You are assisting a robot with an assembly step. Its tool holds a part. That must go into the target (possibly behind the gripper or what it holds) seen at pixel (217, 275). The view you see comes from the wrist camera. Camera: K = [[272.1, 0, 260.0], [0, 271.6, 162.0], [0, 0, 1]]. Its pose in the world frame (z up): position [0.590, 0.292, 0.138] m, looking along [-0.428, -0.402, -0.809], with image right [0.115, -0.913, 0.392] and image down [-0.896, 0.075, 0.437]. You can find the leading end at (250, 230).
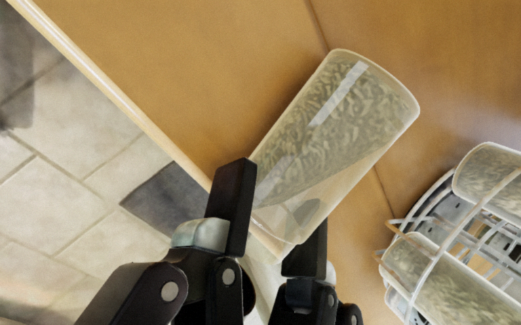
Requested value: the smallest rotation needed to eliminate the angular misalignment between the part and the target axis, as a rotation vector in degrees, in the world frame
[2, 4, 1]
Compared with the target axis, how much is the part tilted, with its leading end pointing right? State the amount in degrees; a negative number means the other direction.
-4
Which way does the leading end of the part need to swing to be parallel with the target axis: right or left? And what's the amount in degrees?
Right, 4°
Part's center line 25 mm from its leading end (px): (282, 191)
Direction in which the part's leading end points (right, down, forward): [-0.60, 0.77, 0.22]
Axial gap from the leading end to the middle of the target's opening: 26.9 mm
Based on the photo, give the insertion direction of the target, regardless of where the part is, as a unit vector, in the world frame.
[-0.87, 0.50, 0.00]
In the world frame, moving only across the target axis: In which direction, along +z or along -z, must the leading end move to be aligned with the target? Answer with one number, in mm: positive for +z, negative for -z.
2.5
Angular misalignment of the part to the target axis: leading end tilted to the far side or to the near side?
Far side
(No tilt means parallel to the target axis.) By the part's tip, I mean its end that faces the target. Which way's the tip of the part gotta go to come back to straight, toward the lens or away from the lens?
Toward
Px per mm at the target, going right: 2.1
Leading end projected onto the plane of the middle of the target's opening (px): (220, 272)
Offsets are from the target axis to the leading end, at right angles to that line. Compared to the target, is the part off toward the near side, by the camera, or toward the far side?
Toward the far side, 3.7 mm.
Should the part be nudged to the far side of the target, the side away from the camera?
No
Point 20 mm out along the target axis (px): (239, 243)
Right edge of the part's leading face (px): (282, 258)
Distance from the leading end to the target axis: 3.7 mm
